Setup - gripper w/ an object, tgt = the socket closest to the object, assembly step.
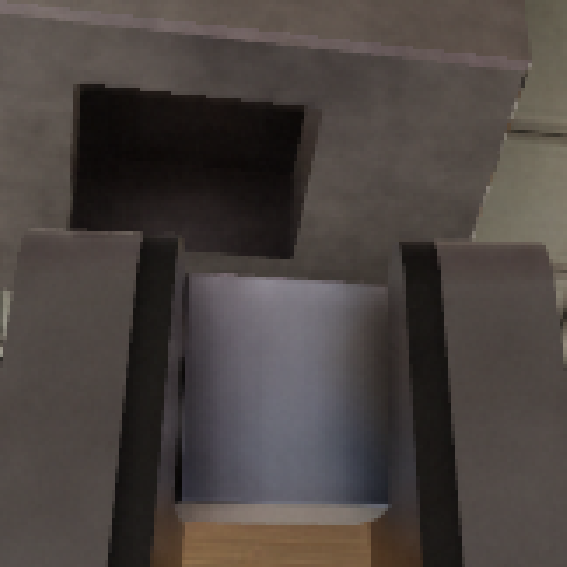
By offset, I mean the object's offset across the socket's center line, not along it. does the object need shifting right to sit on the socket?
no
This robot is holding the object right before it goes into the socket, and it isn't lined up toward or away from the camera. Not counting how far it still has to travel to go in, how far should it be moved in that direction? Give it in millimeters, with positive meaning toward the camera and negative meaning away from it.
+1.1 mm
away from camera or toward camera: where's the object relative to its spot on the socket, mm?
away from camera, 1.1 mm
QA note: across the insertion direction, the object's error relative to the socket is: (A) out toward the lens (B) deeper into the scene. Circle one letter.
B
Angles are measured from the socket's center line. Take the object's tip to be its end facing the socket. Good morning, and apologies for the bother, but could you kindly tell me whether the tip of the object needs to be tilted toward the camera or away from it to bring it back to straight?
Away
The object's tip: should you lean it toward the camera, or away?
away
